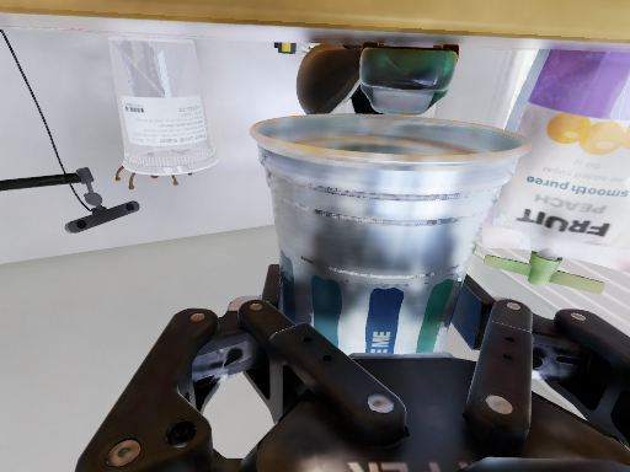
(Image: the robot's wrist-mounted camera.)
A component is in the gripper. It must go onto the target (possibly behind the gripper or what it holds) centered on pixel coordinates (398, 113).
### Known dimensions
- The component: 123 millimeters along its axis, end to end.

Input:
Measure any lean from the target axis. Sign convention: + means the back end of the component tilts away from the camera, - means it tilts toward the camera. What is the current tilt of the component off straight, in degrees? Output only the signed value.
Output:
-3
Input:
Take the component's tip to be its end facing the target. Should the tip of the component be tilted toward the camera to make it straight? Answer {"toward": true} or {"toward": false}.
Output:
{"toward": true}
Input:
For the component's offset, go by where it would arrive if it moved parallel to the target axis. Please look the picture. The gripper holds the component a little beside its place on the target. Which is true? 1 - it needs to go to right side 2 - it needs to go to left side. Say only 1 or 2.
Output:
1
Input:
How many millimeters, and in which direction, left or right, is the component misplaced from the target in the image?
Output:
5 mm, left
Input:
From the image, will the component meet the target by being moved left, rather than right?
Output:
No
